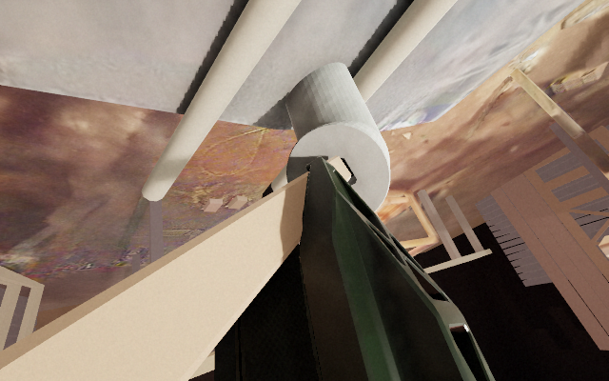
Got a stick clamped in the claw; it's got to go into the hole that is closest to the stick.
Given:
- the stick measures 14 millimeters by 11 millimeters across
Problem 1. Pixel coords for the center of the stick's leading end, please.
(331, 174)
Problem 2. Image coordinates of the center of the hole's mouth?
(334, 177)
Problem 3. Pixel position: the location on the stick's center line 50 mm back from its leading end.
(279, 217)
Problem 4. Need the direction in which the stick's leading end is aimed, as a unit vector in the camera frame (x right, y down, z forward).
[0.34, -0.26, 0.90]
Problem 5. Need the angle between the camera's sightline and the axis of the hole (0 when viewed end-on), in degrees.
18.6 degrees
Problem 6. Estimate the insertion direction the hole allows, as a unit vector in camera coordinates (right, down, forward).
[0.30, -0.30, 0.90]
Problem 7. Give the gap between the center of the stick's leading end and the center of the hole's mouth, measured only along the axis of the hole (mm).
2 mm
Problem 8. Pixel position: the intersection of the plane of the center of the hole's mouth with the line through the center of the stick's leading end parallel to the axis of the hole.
(332, 173)
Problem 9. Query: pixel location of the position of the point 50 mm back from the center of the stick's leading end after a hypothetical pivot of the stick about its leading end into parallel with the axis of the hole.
(287, 226)
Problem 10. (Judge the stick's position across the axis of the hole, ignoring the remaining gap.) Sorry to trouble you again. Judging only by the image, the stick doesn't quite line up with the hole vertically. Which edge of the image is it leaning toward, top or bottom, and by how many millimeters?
Top, 2 mm
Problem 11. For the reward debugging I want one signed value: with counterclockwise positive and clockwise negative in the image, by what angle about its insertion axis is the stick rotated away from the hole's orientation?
4.0°
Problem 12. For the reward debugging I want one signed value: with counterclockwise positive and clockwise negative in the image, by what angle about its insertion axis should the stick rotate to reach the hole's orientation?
-4.0°
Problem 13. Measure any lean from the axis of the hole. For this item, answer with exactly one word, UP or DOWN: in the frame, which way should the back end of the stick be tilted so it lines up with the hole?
DOWN
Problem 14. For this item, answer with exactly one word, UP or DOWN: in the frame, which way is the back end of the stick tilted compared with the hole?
UP
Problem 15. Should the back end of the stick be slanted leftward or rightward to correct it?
It should be slanted rightward.
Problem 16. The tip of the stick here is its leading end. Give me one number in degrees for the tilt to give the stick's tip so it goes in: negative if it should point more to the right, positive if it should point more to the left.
+2.4°
